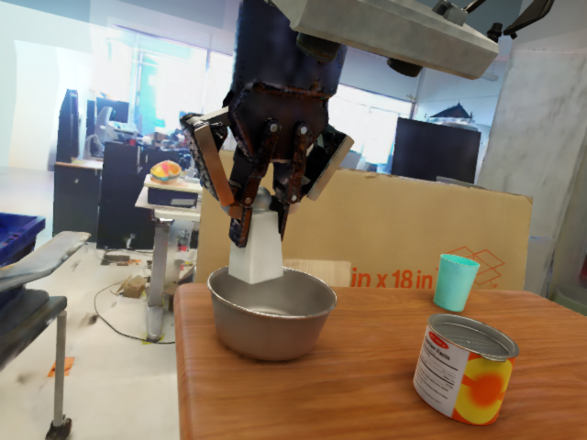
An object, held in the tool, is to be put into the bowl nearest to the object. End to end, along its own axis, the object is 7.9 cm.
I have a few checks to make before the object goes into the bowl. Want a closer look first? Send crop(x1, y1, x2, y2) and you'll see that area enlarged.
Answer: crop(100, 80, 420, 400)
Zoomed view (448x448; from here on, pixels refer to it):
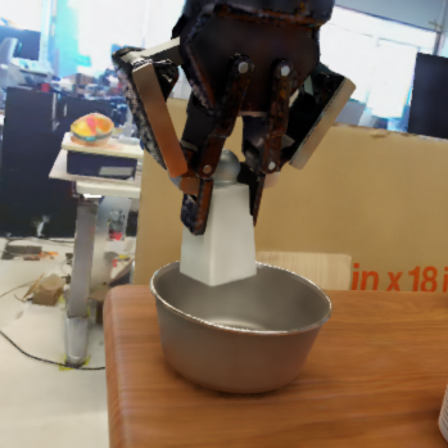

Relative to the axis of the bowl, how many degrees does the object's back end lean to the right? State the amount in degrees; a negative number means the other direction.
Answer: -8

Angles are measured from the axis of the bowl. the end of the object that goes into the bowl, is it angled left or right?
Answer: right

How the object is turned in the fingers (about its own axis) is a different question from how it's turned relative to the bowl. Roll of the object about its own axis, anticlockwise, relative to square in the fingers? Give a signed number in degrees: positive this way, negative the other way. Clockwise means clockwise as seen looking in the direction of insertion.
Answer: 8

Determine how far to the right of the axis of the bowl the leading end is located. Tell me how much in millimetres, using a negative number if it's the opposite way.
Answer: -17.3

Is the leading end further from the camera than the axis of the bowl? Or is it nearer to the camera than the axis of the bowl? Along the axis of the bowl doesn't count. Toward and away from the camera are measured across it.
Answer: Nearer

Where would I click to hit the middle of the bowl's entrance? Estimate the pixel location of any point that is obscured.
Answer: (243, 288)

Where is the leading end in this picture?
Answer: (217, 274)

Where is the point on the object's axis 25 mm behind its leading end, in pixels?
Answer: (218, 235)

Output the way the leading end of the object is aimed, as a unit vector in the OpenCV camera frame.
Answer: [-0.03, 0.98, 0.17]

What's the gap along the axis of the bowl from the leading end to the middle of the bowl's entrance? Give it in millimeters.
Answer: 11.5 mm

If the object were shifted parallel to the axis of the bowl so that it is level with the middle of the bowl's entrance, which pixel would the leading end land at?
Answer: (215, 291)

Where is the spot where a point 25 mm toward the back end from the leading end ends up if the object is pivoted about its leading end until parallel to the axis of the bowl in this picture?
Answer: (223, 235)
